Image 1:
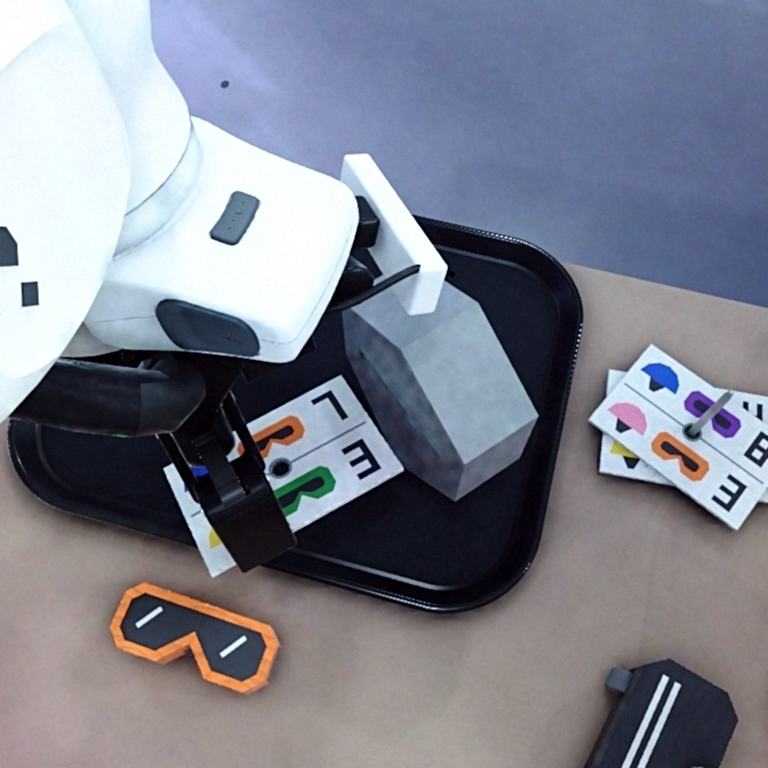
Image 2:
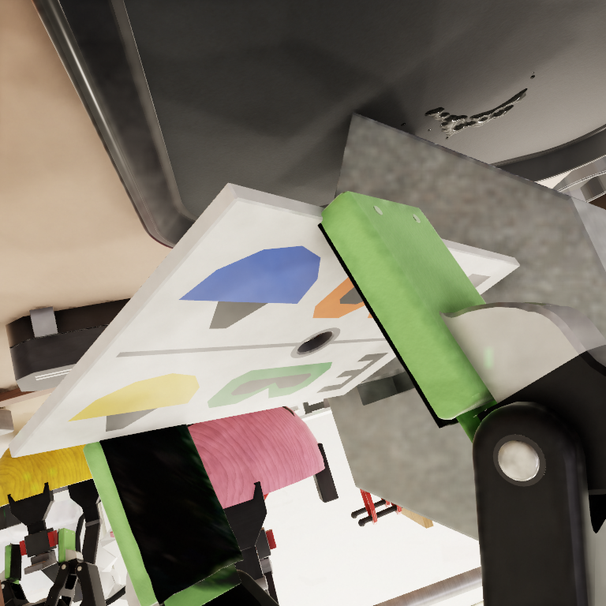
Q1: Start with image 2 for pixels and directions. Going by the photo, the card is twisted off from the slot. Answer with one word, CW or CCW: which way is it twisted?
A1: CCW
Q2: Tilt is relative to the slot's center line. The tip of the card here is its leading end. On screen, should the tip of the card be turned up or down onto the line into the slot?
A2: up
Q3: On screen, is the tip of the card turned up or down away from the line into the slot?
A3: down
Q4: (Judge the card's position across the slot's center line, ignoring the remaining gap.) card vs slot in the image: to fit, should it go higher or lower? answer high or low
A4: low
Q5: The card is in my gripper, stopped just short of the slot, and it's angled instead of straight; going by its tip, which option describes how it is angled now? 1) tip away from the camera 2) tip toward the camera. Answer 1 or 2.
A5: 1
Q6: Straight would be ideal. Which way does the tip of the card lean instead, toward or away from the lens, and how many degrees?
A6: Away from the lens, 4°
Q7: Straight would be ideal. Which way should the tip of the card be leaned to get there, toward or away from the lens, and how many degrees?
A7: Toward the lens, 4°
